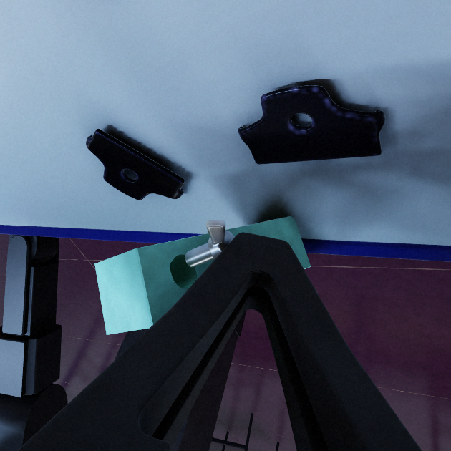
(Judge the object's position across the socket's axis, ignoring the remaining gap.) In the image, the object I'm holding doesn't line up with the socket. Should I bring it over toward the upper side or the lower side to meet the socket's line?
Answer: lower
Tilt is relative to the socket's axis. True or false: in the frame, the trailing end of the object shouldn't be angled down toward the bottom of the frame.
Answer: False
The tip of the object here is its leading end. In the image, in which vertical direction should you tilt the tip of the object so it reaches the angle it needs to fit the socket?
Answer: Up
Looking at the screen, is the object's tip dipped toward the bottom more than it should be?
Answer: Yes
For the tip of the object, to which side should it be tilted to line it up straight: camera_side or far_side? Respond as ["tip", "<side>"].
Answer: ["tip", "far_side"]
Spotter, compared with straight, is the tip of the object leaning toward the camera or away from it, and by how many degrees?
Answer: Toward the camera, 3°
